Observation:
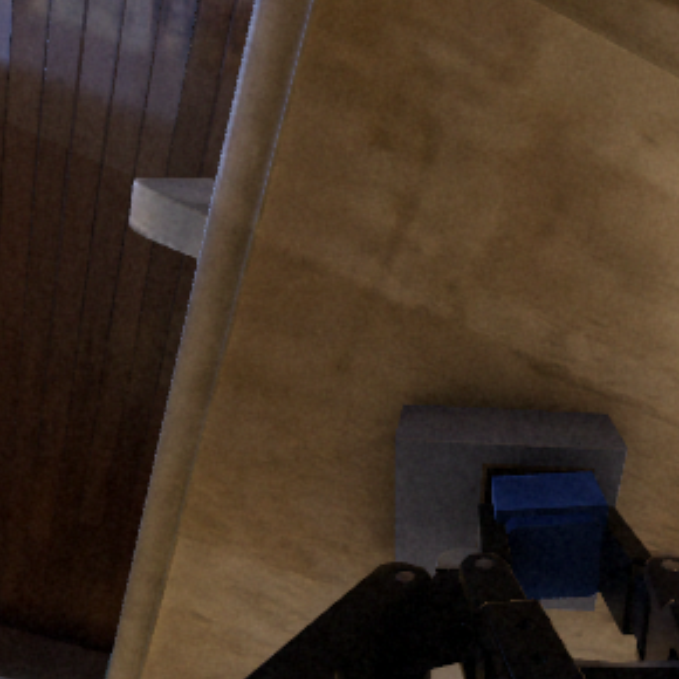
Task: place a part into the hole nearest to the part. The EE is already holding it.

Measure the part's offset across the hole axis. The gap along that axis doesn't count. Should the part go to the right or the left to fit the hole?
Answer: It should go to the left.

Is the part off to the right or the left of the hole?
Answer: It's off to the right.

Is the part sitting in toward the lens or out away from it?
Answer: in

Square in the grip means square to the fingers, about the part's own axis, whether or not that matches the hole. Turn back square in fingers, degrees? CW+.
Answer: +5°

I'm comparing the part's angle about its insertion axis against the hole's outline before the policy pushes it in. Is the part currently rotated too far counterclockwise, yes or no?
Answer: Yes.

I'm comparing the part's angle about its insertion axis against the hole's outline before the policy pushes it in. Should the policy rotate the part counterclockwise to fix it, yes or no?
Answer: No.

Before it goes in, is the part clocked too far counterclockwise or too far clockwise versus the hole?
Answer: counterclockwise
